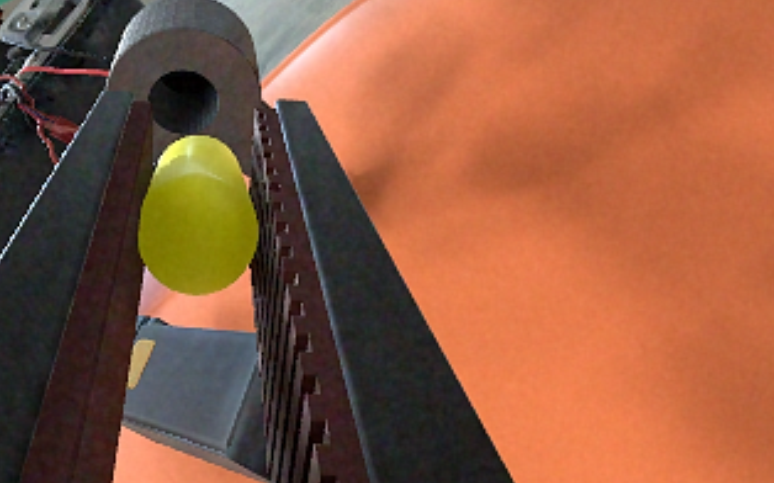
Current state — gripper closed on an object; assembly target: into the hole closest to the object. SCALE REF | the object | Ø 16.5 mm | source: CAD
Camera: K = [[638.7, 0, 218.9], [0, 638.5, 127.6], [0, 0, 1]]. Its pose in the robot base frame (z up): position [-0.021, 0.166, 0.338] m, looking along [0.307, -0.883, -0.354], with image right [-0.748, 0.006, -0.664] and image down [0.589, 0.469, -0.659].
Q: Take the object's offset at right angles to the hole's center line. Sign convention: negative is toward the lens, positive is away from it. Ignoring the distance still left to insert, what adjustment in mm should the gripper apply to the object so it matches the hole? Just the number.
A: 4
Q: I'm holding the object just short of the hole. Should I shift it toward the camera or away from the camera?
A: I should shift it away from the camera.
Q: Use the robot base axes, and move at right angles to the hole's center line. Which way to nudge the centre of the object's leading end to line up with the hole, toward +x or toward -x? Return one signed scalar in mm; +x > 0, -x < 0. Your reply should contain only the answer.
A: 6
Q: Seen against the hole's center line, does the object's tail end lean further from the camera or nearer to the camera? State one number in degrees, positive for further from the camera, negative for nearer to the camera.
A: -23
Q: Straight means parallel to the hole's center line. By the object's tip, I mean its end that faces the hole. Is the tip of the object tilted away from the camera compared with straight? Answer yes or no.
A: yes
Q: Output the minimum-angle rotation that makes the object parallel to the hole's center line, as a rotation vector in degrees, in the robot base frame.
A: [-16, 0, -16]
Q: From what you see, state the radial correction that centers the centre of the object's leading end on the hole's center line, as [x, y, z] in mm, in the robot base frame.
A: [6.2, 0.0, 0.2]
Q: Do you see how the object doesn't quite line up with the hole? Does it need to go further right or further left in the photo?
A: It needs to go further left.
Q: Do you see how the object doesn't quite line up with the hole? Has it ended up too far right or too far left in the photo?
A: It's ended up too far right.
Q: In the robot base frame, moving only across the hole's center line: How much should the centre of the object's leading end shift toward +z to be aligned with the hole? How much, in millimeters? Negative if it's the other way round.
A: 0
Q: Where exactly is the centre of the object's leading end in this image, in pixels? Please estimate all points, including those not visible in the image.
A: [198, 177]
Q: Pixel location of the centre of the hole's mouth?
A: [183, 103]
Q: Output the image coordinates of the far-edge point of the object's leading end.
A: [195, 218]
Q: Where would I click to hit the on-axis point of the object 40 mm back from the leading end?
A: [197, 225]
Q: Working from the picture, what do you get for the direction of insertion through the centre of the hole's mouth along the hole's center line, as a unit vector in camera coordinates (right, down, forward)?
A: [-0.01, -0.47, 0.88]
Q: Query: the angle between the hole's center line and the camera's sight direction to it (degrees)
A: 26 degrees
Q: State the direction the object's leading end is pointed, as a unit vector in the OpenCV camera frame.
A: [-0.03, -0.08, 1.00]
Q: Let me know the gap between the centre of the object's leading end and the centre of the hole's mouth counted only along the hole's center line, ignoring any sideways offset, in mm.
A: 42 mm
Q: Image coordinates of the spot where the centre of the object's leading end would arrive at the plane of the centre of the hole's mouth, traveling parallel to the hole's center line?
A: [202, 88]
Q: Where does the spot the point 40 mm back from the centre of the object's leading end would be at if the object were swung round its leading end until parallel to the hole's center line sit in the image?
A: [191, 329]
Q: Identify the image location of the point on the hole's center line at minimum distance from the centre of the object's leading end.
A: [174, 194]
